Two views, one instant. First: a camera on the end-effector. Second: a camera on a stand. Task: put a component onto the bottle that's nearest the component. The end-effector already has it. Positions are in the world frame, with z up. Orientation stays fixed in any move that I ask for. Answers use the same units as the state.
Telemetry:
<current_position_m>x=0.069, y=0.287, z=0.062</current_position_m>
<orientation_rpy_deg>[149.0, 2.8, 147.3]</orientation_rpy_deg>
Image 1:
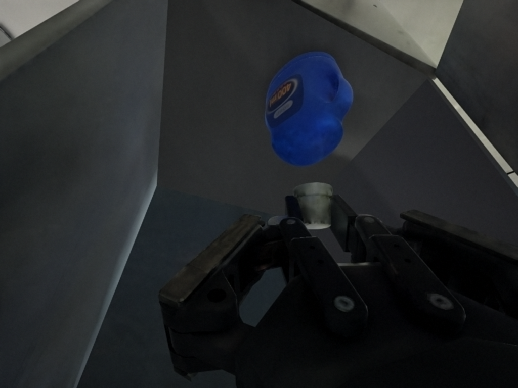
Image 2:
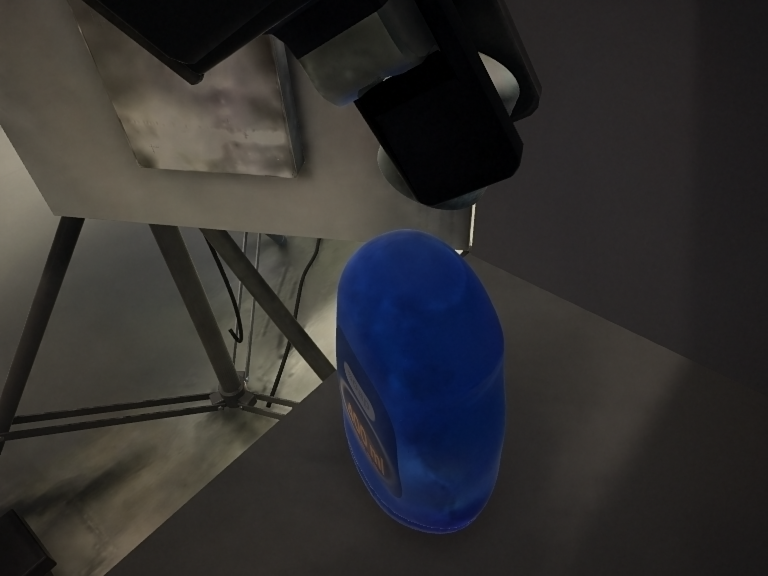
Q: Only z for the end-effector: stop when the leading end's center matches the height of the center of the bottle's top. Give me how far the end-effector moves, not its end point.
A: x=0.000, y=0.000, z=-0.027
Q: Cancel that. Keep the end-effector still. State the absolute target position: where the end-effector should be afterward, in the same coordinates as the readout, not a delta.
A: x=0.069, y=0.287, z=0.062
